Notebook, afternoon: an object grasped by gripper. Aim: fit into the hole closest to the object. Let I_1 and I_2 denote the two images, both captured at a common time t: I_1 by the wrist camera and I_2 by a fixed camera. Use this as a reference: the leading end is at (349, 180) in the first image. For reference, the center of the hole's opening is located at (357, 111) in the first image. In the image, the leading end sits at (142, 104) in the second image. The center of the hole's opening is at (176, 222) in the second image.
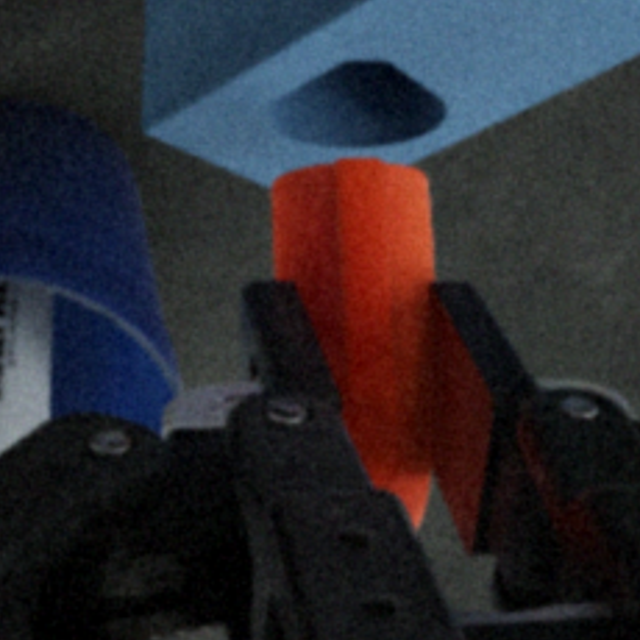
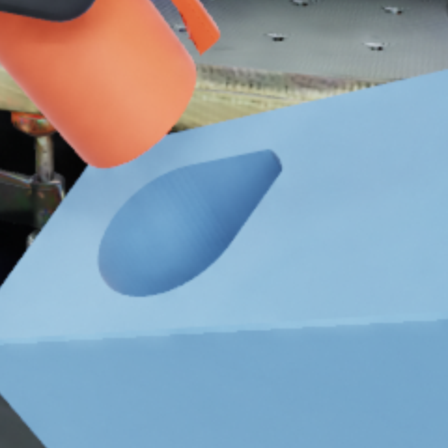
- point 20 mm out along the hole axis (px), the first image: (364, 229)
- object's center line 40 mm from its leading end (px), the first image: (363, 456)
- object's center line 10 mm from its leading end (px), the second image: (88, 36)
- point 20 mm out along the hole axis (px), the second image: (89, 84)
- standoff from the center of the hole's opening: 13.9 mm
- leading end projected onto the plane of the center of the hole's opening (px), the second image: (199, 197)
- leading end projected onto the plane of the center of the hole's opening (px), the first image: (345, 98)

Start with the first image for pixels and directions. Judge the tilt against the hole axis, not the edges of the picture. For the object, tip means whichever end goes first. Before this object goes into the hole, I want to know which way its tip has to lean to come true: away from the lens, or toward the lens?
Away from the lens

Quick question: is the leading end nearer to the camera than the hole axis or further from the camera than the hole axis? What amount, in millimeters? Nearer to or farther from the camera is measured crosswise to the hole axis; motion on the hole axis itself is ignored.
nearer, 4.0 mm

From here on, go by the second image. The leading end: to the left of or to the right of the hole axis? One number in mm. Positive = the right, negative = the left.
3.9
